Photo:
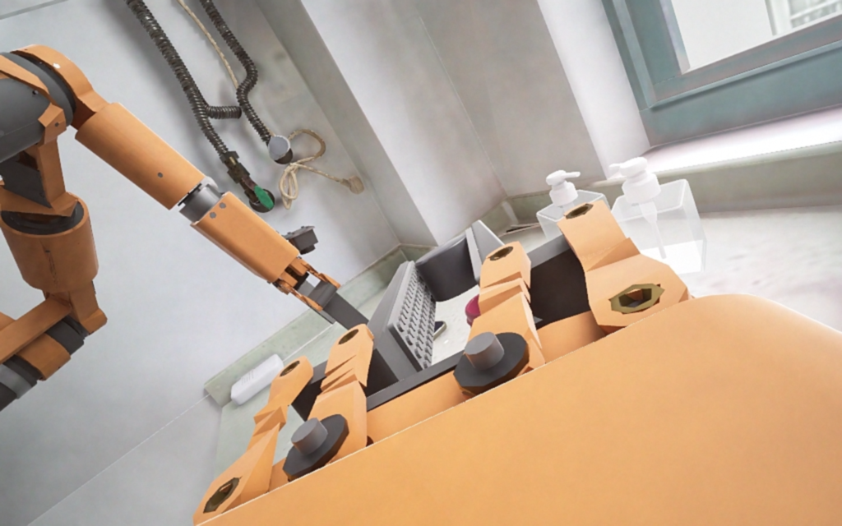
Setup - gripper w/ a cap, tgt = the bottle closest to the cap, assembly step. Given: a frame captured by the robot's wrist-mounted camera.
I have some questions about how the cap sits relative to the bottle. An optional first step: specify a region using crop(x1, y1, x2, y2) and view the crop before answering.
crop(410, 200, 570, 360)
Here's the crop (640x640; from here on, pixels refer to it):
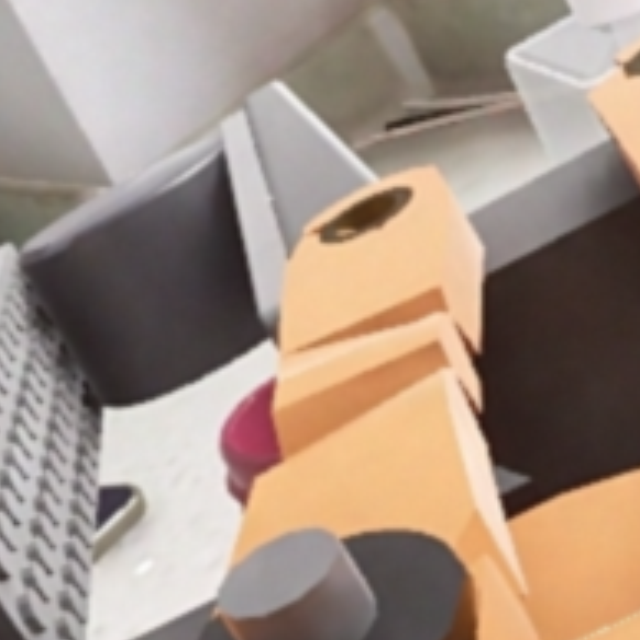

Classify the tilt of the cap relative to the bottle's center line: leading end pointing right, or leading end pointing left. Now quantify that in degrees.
Right, 0.6°

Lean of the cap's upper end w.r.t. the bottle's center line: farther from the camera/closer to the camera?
Farther

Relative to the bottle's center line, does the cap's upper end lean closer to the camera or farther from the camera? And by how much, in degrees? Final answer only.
Farther, 10.5°

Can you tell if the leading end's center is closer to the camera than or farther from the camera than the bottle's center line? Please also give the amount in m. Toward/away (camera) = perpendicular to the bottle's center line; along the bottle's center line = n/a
Closer, 0.0070 m

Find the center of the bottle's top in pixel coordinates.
(302, 404)

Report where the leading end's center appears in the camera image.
(207, 345)

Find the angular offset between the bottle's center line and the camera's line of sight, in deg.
63.8°

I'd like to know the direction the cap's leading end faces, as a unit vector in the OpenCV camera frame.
[0.50, 0.86, 0.10]

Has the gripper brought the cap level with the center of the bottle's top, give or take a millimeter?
No

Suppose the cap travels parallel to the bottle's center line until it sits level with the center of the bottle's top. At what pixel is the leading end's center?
(270, 454)
